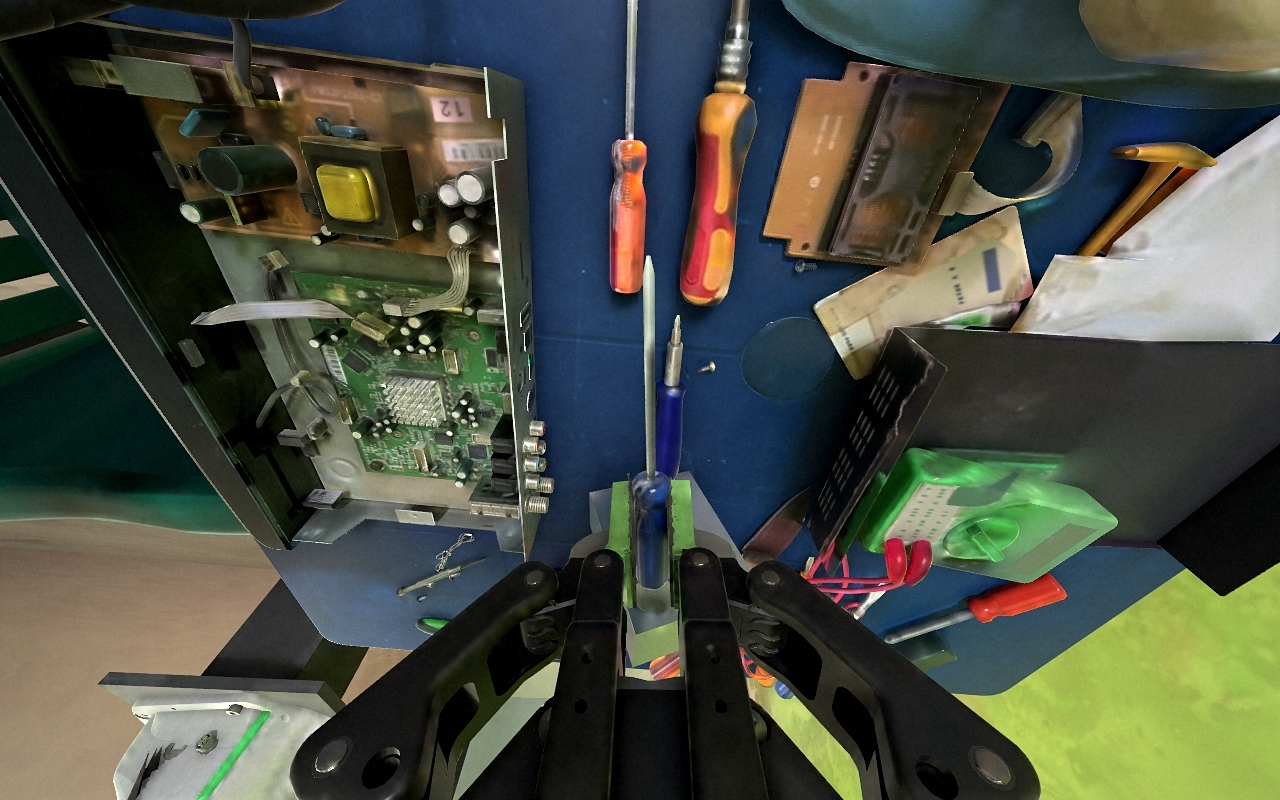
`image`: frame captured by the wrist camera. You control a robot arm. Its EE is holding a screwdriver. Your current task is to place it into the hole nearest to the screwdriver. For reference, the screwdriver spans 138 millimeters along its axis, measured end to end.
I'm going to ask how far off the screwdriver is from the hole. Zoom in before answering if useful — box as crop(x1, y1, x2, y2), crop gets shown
crop(540, 460, 740, 660)
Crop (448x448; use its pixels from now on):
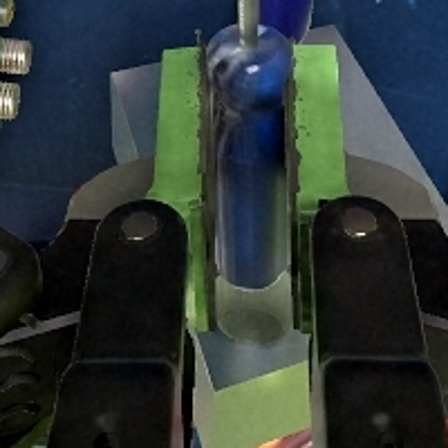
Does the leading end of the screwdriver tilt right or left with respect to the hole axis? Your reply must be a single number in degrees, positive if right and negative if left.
5
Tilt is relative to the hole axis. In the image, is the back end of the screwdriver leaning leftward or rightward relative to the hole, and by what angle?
Leftward, 5°
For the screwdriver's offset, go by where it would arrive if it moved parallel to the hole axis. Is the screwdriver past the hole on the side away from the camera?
No
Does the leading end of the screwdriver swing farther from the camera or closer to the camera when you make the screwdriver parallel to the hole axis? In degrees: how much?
0 degrees
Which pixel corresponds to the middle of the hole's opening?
[254, 299]
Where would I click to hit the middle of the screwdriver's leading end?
[251, 262]
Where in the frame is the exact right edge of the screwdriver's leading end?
[286, 266]
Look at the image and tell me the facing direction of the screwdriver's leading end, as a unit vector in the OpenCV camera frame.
[0.02, 0.84, 0.55]
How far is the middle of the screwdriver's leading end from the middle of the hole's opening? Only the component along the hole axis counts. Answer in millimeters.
18 mm
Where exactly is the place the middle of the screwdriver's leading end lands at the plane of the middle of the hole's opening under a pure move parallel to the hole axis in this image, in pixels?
[245, 312]
